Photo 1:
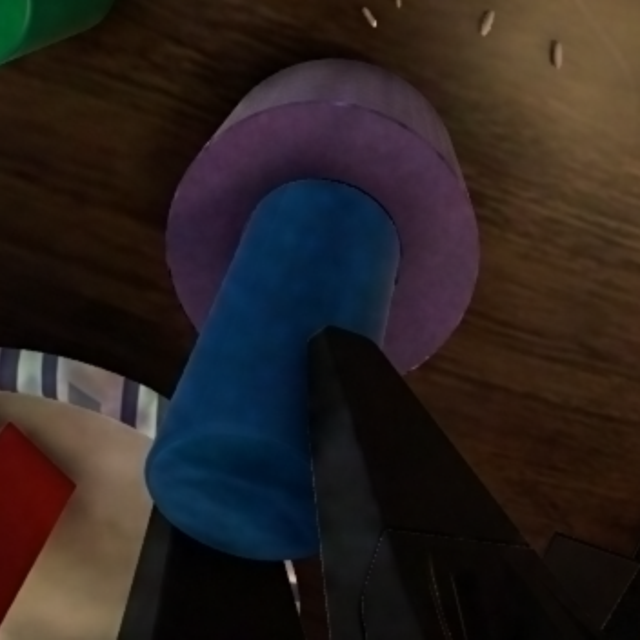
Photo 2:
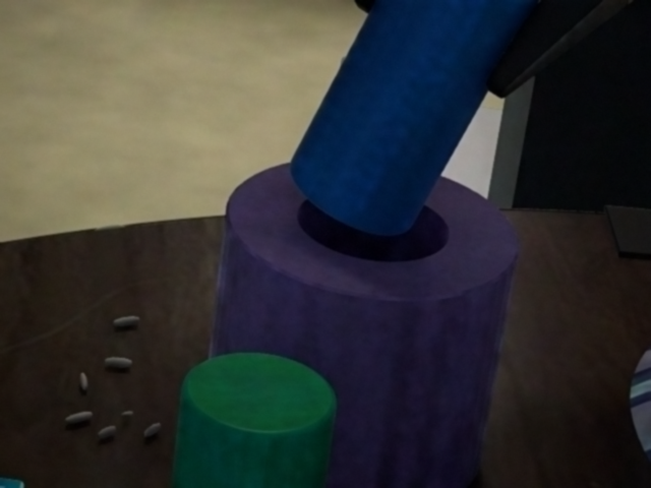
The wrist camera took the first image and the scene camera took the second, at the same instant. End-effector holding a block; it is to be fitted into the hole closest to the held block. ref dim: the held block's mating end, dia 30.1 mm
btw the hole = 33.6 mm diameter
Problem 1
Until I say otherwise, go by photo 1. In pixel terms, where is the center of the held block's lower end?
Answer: (324, 240)

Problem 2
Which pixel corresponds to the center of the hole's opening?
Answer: (320, 256)

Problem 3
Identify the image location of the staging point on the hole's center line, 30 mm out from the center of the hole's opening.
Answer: (308, 320)

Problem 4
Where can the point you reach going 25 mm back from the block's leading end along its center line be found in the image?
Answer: (298, 328)

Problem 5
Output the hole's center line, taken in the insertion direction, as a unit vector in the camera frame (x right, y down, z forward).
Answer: [0.08, -0.31, 0.95]

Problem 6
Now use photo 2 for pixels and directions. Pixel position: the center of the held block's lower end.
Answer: (349, 196)

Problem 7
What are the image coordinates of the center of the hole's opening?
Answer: (373, 223)

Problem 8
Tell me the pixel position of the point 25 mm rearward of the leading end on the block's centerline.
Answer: (400, 101)

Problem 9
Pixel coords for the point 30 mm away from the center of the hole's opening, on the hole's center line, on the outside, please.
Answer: (392, 99)

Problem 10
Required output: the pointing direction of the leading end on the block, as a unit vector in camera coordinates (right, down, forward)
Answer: [-0.43, 0.80, 0.43]

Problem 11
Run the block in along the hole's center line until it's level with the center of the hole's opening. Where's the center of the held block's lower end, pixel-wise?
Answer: (345, 223)

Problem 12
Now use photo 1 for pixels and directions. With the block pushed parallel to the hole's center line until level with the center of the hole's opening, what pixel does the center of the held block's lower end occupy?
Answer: (326, 229)

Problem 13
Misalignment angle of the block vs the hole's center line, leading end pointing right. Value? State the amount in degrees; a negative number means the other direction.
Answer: 4

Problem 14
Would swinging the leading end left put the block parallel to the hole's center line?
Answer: yes

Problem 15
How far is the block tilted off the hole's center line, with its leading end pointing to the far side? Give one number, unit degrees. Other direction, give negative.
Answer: -18

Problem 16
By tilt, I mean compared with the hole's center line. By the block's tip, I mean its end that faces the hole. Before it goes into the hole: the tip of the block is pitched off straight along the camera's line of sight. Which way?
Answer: Toward the lens

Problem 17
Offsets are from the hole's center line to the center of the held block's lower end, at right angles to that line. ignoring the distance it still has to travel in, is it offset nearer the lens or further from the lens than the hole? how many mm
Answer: nearer the lens, 6.1 mm

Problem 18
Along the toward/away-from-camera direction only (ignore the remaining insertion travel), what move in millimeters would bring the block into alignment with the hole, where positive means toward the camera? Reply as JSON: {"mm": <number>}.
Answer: {"mm": -6.1}
